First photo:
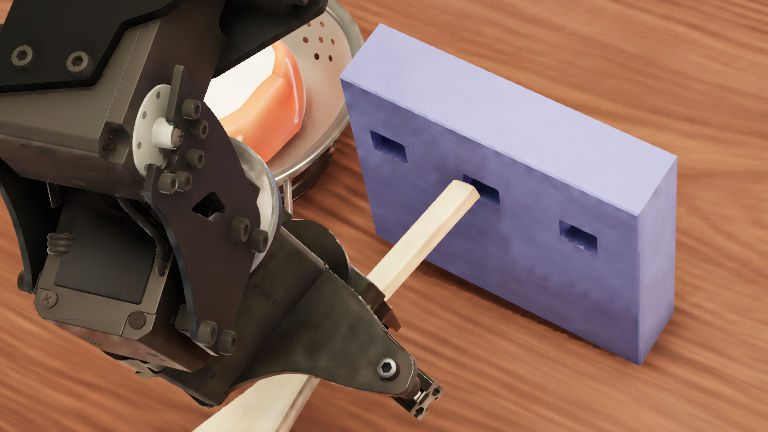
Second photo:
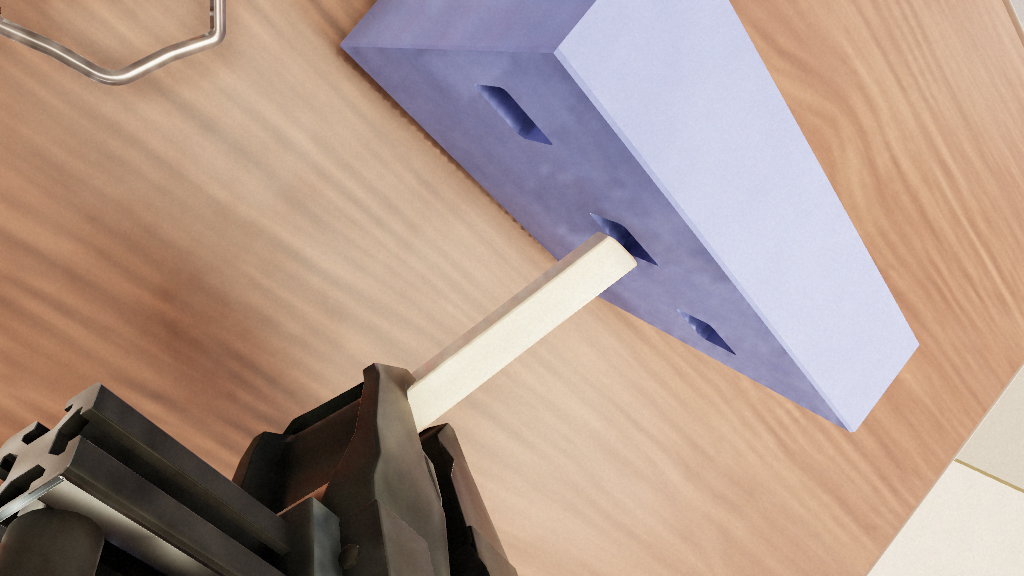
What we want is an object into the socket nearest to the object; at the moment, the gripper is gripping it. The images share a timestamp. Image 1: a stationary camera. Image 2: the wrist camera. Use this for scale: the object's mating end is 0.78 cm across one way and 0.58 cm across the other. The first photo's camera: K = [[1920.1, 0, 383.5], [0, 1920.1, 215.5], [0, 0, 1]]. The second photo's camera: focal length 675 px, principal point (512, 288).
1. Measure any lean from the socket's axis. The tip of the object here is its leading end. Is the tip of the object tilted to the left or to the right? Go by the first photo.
The tip is tilted to the right.
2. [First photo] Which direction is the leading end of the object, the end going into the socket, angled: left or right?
right
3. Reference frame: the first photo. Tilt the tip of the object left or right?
Left
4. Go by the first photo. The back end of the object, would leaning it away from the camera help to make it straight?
No
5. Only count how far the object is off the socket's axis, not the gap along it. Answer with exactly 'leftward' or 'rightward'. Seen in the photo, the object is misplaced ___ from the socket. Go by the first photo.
leftward
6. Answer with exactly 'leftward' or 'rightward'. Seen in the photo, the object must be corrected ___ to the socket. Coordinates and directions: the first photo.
rightward
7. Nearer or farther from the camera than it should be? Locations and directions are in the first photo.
nearer
